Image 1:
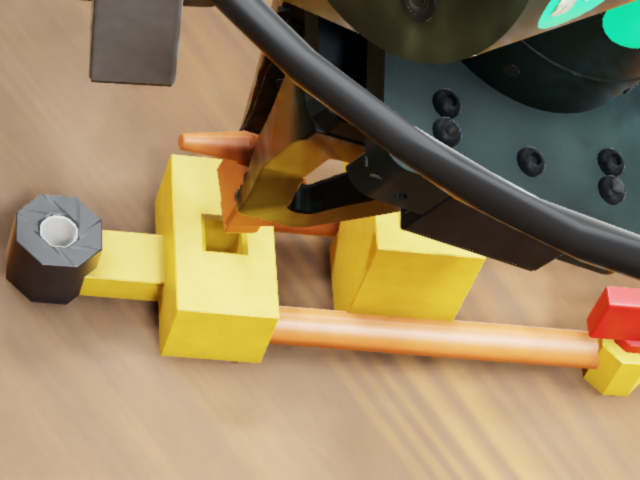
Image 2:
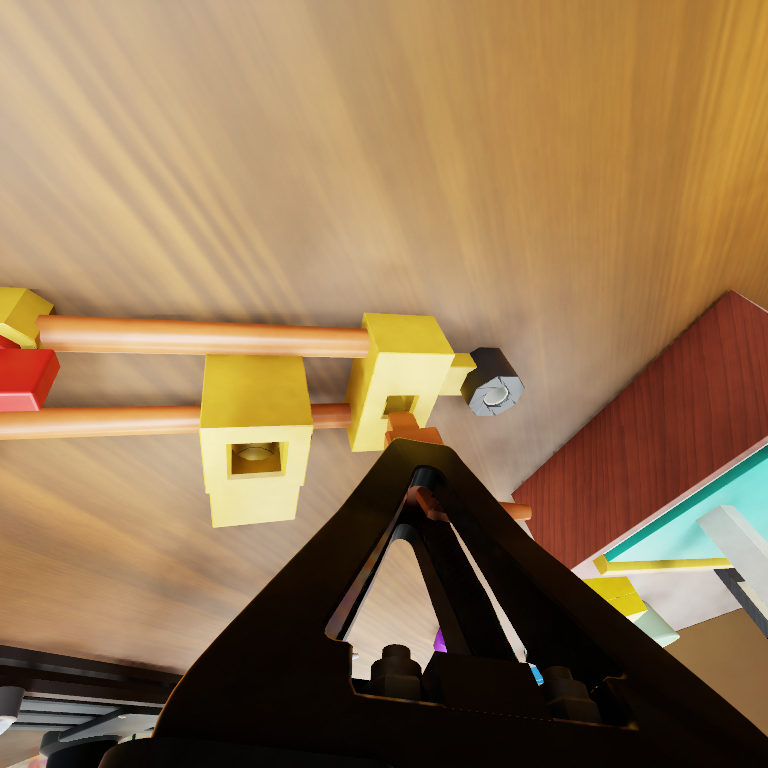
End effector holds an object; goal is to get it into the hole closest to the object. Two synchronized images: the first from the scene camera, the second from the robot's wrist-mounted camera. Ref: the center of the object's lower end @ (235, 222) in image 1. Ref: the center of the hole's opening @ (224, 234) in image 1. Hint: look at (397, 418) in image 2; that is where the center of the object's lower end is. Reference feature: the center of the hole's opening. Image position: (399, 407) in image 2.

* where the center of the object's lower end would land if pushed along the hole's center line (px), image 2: (394, 409)
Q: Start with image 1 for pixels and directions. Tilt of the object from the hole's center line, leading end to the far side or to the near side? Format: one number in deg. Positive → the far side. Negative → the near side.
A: 7
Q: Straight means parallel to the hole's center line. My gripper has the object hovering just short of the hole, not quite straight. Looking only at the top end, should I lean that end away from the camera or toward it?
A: Away from the camera.
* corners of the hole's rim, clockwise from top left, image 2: (388, 396), (417, 396), (409, 417), (382, 417)
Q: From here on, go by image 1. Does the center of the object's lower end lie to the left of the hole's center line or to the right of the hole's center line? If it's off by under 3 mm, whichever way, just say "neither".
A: neither
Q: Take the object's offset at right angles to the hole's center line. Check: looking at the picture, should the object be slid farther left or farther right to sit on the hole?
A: Farther left
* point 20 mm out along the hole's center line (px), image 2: (418, 457)
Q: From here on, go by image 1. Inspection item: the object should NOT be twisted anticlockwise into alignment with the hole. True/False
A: True
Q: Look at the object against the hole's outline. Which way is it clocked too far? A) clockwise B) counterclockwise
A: B
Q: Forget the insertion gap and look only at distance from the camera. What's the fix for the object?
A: Move it toward the camera.
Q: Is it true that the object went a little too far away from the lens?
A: Yes
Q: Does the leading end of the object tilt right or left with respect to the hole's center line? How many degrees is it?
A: 6° left
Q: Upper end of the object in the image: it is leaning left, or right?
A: right
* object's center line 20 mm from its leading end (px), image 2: (414, 464)
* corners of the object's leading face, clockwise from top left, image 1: (219, 209), (247, 209), (251, 235), (223, 235)
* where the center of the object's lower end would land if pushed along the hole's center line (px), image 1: (231, 232)
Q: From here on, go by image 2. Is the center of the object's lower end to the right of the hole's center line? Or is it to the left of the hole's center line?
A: left
